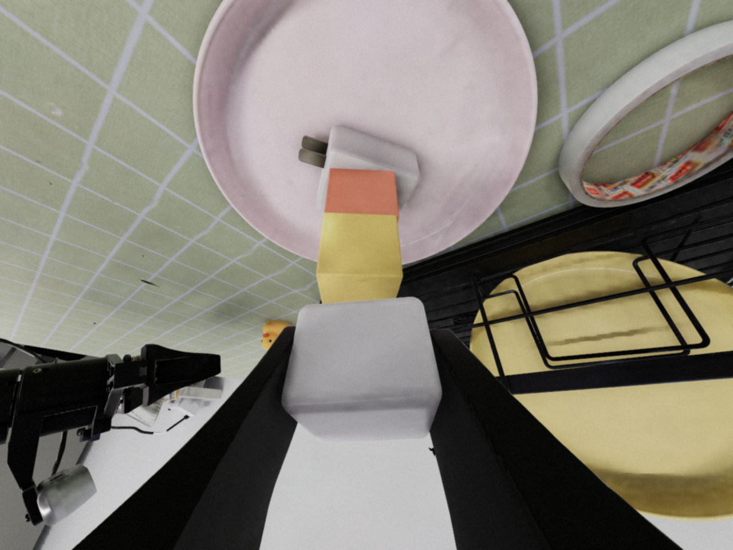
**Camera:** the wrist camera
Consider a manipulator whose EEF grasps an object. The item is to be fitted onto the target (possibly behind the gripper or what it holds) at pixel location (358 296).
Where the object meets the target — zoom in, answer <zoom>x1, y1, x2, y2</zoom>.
<zoom>220, 110, 590, 480</zoom>
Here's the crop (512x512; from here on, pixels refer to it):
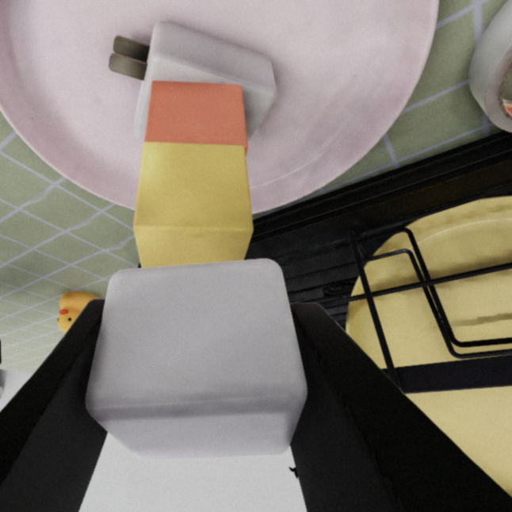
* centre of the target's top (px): [192, 258]
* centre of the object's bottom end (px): [201, 304]
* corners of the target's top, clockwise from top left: [131, 227], [254, 230], [237, 281], [143, 280]
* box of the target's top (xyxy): [131, 227, 254, 281]
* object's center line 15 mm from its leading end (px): [202, 371]
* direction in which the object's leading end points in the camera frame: [-0.02, -0.72, 0.69]
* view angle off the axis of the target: 62°
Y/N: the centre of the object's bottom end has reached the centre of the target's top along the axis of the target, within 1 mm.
no
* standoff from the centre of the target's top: 2.4 cm
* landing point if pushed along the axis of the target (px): [201, 218]
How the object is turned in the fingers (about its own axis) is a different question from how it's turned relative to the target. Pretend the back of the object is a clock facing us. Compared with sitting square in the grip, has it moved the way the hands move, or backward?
It has moved backward, 8°.
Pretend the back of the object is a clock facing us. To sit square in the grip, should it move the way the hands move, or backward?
It should move the way the hands move, 8°.
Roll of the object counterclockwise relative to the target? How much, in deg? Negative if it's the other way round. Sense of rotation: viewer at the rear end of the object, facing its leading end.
9
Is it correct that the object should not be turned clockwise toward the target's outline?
No
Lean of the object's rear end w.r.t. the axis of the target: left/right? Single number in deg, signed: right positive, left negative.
1
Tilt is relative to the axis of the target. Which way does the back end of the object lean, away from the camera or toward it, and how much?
Toward the camera, 11 degrees.
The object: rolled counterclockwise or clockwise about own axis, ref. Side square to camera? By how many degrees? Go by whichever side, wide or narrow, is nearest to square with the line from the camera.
5° counterclockwise
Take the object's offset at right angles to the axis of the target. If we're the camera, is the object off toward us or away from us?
toward us
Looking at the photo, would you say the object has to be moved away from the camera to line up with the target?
Yes
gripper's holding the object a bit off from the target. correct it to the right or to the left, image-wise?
to the left
